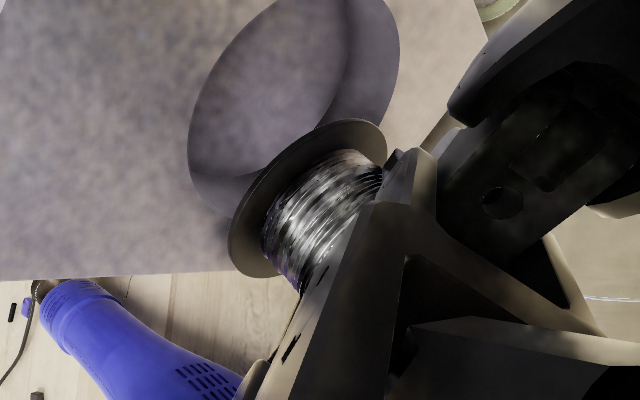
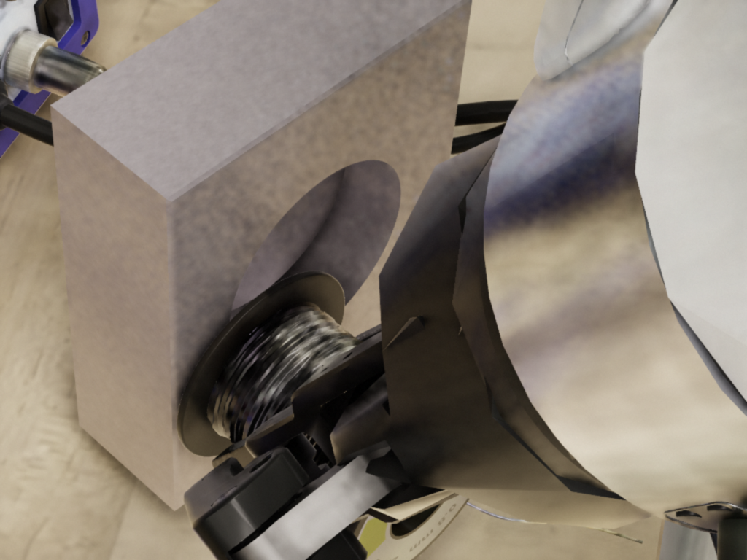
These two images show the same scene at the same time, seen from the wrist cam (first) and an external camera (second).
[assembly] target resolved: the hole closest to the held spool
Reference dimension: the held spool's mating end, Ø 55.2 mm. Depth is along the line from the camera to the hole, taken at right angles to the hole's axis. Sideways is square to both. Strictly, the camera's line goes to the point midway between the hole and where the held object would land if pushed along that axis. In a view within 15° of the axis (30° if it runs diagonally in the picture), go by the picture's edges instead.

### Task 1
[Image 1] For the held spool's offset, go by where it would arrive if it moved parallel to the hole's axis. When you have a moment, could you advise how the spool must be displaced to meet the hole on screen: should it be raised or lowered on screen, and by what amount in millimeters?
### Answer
Raised, 14 mm
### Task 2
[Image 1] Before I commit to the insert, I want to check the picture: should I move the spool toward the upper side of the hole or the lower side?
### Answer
Move it toward the upper side in the picture.
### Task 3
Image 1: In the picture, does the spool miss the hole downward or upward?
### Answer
It misses downward in the picture.
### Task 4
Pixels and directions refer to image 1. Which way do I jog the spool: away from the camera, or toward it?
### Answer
toward
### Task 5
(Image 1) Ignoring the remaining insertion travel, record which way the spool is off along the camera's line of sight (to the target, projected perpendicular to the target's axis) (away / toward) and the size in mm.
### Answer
Away, 25 mm
